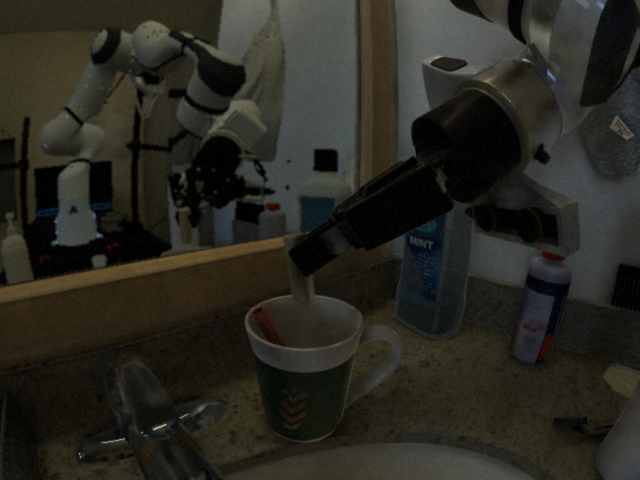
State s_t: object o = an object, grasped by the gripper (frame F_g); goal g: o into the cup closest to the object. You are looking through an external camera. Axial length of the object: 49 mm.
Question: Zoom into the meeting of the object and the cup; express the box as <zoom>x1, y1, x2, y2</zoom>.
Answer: <zoom>220, 190, 420, 390</zoom>
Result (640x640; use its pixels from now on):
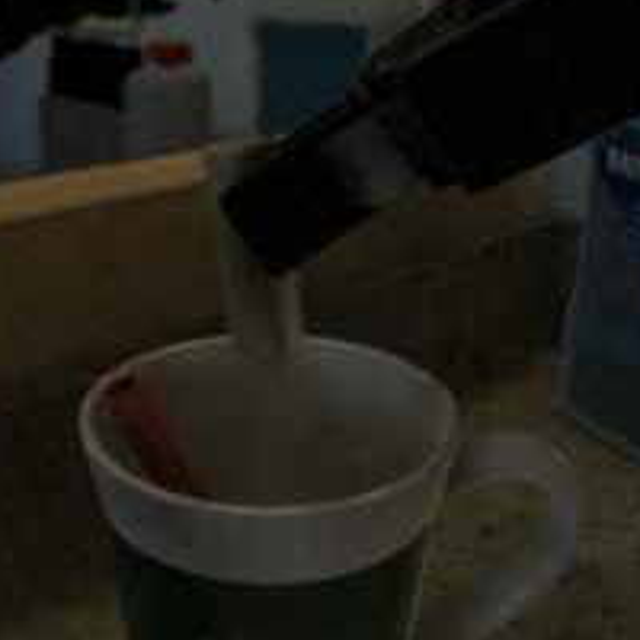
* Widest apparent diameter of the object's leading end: 73 px
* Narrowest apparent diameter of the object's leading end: 25 px
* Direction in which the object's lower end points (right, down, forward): [0.13, 0.98, 0.15]
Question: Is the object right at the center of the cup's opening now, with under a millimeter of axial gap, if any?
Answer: No
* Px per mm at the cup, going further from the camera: 1.9
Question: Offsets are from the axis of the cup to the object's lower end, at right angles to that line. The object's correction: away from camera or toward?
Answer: Away from the camera.
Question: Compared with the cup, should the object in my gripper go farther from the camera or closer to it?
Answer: It should go farther from the camera.
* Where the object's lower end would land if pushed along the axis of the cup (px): (269, 415)
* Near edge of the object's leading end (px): (269, 362)
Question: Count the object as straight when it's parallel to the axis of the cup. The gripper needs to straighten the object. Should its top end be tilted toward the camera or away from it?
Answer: toward
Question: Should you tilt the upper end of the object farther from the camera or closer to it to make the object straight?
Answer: closer
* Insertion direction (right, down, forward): [-0.02, 0.98, 0.22]
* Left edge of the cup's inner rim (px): (91, 403)
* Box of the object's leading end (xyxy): [234, 336, 305, 363]
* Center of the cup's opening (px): (270, 407)
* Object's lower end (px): (269, 349)
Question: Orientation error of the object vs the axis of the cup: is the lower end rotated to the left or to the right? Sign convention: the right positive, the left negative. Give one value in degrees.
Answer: +9
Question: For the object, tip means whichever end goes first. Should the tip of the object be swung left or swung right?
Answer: It should be swung left.
